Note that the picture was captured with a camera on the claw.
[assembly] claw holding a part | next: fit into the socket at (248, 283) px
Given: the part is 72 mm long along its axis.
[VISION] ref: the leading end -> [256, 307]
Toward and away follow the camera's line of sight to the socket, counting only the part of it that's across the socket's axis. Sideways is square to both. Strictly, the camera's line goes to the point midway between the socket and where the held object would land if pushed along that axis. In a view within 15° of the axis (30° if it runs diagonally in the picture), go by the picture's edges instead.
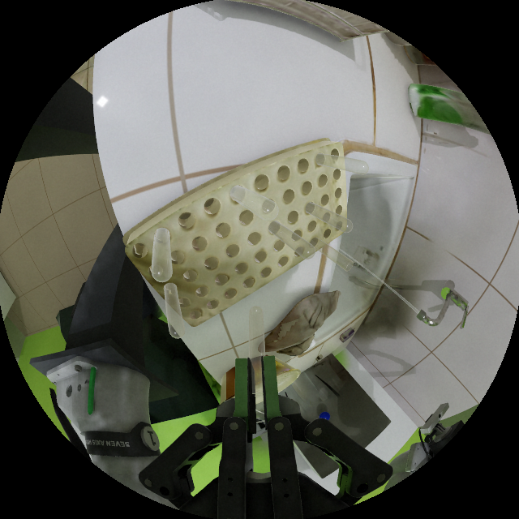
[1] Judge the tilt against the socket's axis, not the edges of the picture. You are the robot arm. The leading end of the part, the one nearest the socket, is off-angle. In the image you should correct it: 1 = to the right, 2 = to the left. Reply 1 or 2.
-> 2
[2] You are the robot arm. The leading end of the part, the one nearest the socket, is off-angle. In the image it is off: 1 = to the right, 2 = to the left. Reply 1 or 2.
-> 1
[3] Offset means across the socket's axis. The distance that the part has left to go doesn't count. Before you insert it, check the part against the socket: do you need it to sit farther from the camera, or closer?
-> Farther
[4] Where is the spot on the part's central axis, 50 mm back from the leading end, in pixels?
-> [257, 364]
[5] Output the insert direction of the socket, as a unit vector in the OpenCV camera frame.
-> [-0.45, -0.50, 0.74]
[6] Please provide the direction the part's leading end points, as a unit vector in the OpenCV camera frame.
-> [-0.03, -0.60, 0.80]
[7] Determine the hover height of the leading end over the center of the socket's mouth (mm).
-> 35.6 mm
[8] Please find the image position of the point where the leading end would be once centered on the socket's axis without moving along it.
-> [265, 307]
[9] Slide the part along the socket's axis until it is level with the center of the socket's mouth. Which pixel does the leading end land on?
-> [239, 281]
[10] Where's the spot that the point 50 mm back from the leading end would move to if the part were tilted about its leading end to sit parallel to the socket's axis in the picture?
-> [288, 355]
